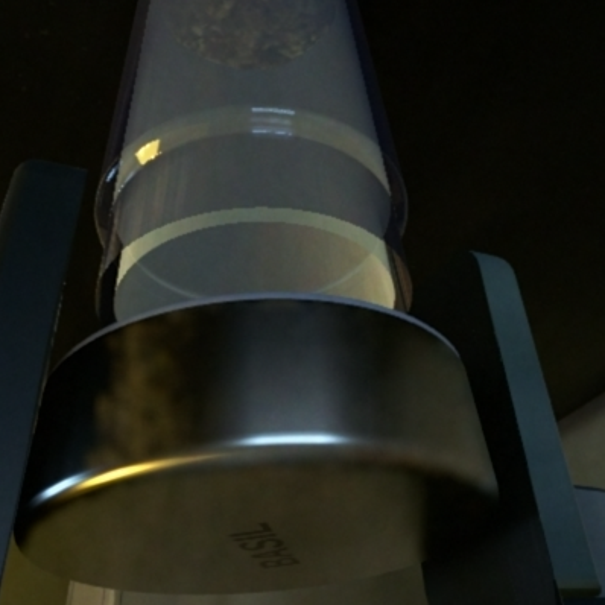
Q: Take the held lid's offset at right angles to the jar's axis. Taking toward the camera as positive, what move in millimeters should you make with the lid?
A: -2.3 mm
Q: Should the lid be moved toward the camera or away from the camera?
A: away from the camera
